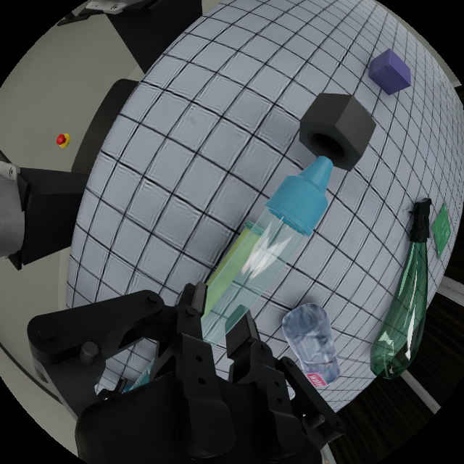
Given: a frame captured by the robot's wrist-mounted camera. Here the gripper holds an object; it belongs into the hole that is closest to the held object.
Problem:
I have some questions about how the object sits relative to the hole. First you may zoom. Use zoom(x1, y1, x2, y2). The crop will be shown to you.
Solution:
zoom(220, 110, 410, 300)
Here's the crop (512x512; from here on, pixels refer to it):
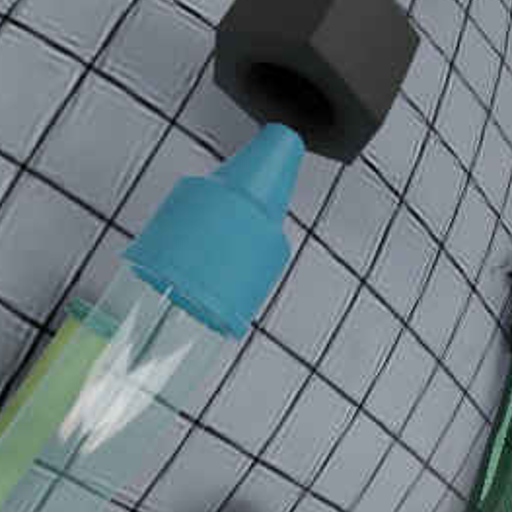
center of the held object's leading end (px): (286, 136)
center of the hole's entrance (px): (289, 100)
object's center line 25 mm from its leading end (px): (234, 218)
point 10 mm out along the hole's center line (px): (272, 127)
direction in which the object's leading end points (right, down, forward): [0.57, -0.81, -0.12]

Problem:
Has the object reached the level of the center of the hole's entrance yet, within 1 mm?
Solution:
no
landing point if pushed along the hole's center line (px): (310, 94)

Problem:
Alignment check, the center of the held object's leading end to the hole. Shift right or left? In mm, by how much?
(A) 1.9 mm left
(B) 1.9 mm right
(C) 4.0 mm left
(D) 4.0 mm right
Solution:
C

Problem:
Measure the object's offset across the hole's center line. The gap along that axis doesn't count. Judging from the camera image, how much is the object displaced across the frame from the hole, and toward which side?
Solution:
4.0 mm toward the right

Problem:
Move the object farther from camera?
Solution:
Yes

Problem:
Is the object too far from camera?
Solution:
No
